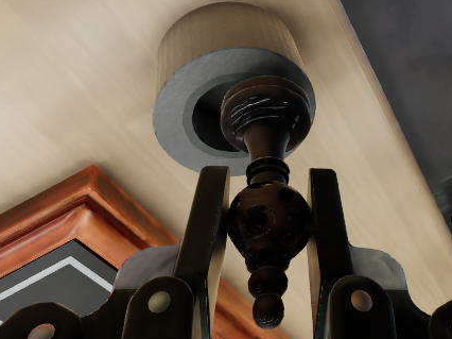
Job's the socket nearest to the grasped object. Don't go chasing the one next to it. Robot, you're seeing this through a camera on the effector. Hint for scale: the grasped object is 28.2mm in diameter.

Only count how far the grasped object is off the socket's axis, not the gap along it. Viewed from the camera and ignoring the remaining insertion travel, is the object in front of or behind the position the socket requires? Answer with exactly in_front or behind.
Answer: in_front

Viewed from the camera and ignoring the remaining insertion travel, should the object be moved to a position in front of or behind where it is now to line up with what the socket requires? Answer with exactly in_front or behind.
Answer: behind

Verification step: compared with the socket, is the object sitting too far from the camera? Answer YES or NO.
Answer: NO

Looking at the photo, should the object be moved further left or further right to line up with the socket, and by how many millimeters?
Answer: Further left, 9.9 mm

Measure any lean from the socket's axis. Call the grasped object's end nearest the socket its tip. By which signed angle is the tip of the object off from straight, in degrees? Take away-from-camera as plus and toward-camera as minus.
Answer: -6°

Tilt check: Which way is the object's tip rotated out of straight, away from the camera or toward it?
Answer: The tip is rotated 6° toward the camera.

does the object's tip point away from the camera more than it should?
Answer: no

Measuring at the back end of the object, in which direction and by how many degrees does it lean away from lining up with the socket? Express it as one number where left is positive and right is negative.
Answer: +9°
